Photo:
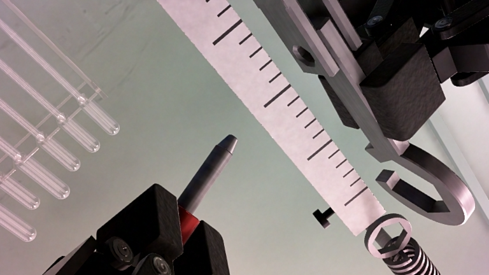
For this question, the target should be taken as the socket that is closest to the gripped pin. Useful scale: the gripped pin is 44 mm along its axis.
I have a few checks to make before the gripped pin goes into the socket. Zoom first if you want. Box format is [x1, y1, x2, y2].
[150, 20, 370, 240]
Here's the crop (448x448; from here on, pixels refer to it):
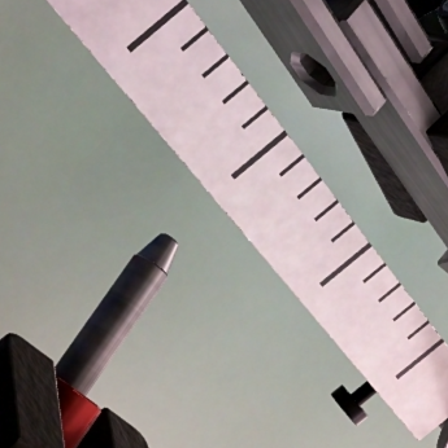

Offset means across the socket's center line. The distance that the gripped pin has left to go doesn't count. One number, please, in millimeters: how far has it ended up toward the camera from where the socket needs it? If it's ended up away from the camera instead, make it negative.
-8.8 mm

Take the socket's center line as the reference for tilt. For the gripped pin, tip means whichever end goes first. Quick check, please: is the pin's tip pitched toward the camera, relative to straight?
Yes

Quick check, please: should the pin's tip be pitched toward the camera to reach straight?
No

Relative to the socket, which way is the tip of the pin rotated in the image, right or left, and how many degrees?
Left, 6.9 degrees

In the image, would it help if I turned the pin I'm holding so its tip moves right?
Yes
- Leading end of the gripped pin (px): (170, 238)
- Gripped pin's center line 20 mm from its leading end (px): (75, 373)
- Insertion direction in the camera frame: [0.65, -0.72, 0.24]

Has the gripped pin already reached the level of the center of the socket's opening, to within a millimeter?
No
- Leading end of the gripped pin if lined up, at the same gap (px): (179, 222)
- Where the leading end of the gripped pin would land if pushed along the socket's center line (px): (297, 97)
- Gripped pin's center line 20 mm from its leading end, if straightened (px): (59, 360)
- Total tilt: 7.1°
